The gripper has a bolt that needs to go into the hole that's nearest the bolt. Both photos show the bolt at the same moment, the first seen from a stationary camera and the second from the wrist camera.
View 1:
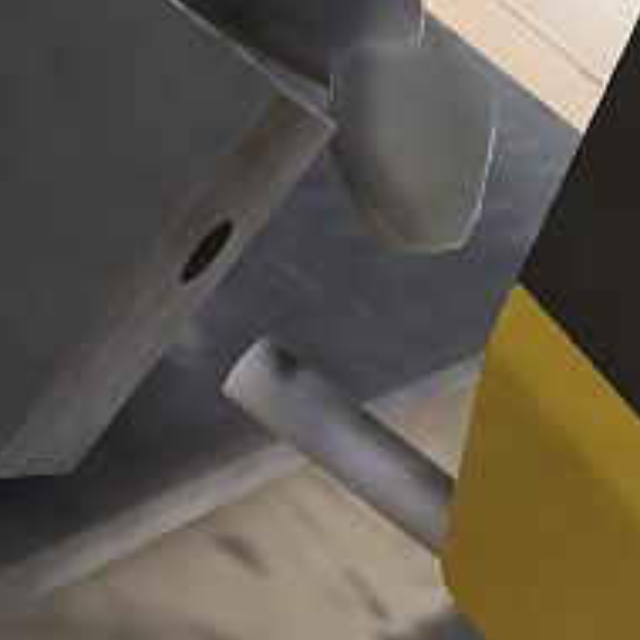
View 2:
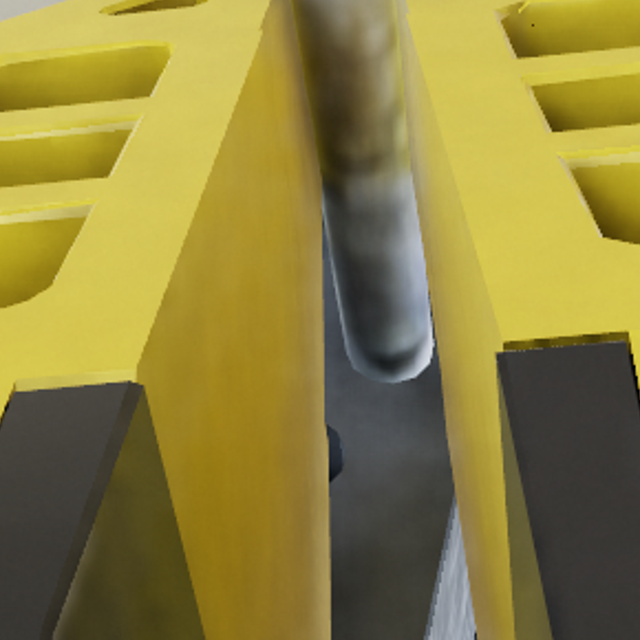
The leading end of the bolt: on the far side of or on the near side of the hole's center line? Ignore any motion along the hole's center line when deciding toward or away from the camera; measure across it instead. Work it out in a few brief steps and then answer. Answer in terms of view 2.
View 2: leading end at [389, 348], hole at [300, 454]
View 1: leading end at [246, 364], hole at [206, 252]
Let g be the gap along the axis, d the offset away from view 2's camera, and s the offset to the right in view 2
s ≈ 7.5 mm
In view 2 it looks 6.2 mm out along the axis: 0.52 g + 0.86 d - 0.04 s = 6.2
In view 1 it looks 7.6 mm out along the axis: 0.97 g + 0.1 d - 0.22 s = 7.6
Solving: g = 9.3 mm, d = 1.9 mm
Answer: far side
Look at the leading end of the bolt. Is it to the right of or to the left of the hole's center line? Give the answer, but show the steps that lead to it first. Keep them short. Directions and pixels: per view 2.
Leading end at [389, 348], hole at [300, 454]
Gap along the axis ≈ 9.4 mm
Pushed straight in, it lands at [397, 417]
Its miss has a component of 101.4 px right
Scale that way ≈ 13.46 px/mm
Offset = 101.4 / 13.46 = 7.5 mm
Answer: right
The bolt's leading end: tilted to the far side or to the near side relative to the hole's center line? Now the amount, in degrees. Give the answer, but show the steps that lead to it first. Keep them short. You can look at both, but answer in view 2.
If it were straight, the bolt would be seen about 34° from end-on
It's seen about 34° from end-on
Its tail end leans 34 - 34 = 0°
Answer: 0°
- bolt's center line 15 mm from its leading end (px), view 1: [399, 482]
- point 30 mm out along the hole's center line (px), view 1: [500, 482]
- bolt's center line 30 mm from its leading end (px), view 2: [351, 67]
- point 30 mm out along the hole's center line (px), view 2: [253, 208]
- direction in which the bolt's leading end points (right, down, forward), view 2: [0.12, 0.59, 0.80]
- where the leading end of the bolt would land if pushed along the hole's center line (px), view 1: [151, 289]
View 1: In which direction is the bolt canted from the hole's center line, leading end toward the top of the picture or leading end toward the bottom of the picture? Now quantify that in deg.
0°
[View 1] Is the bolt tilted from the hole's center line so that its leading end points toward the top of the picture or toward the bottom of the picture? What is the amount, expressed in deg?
0°
